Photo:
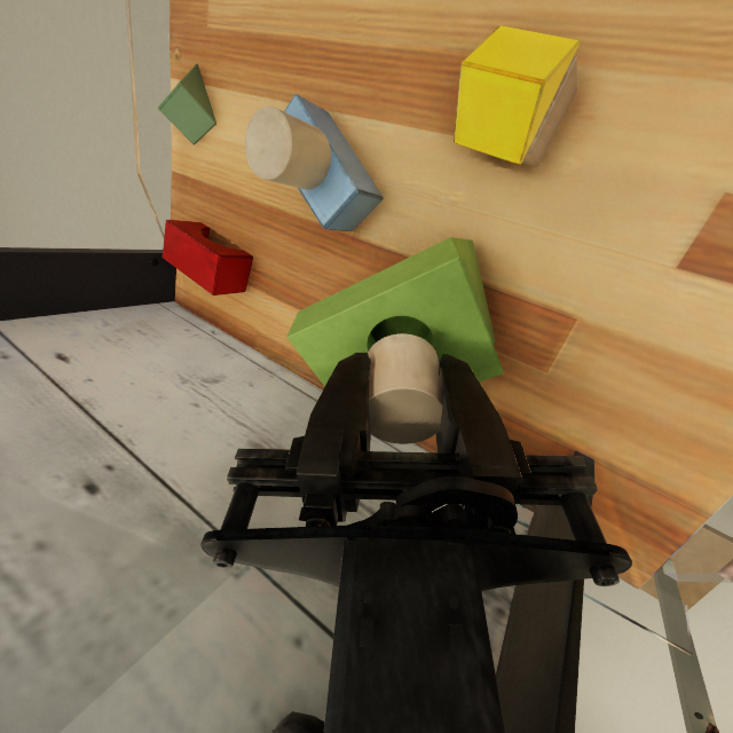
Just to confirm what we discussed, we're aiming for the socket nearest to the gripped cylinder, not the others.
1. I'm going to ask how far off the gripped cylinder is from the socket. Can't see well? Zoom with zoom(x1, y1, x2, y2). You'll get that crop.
zoom(310, 270, 480, 440)
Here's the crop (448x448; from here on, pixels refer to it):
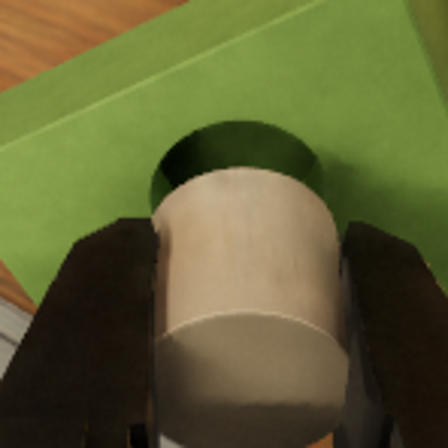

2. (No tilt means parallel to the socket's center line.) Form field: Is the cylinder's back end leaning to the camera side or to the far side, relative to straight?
The back end leans 4° to the far side.

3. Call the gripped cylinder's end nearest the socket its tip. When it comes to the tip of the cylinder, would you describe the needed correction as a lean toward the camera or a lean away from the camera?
Away

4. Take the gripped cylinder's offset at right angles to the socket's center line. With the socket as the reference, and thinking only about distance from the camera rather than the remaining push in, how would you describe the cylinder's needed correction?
Further from the camera

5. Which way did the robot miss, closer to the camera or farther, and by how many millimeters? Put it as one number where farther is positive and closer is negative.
-2.2 mm
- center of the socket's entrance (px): [238, 199]
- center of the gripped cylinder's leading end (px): [241, 242]
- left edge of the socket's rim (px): [149, 203]
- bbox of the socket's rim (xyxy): [149, 120, 328, 269]
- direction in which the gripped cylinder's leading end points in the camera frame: [0.06, -0.66, 0.75]
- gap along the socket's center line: 15.2 mm
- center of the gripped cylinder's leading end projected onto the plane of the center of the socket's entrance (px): [238, 187]
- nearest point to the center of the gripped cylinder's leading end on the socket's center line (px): [240, 254]
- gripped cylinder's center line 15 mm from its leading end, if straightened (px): [243, 307]
